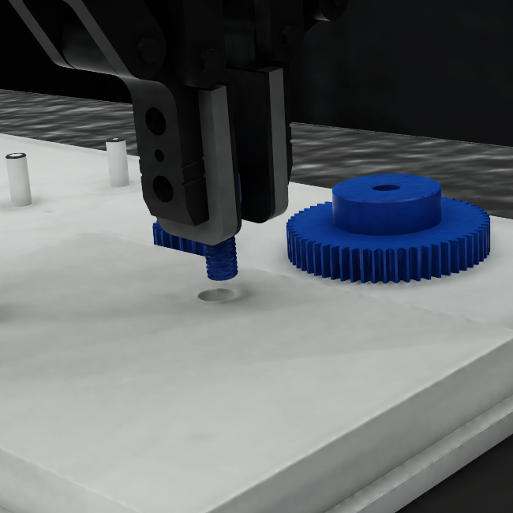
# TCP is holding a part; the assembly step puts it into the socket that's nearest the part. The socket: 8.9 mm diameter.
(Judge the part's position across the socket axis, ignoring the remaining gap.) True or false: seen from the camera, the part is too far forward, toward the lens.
False
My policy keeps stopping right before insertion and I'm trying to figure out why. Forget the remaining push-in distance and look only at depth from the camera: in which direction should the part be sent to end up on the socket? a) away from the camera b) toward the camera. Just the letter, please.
b
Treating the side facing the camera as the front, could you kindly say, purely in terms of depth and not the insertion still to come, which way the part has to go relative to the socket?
Toward the front
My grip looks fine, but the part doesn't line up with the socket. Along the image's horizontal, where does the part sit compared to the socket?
To the right of it.
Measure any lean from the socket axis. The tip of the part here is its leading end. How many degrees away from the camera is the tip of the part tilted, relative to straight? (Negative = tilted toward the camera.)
6°
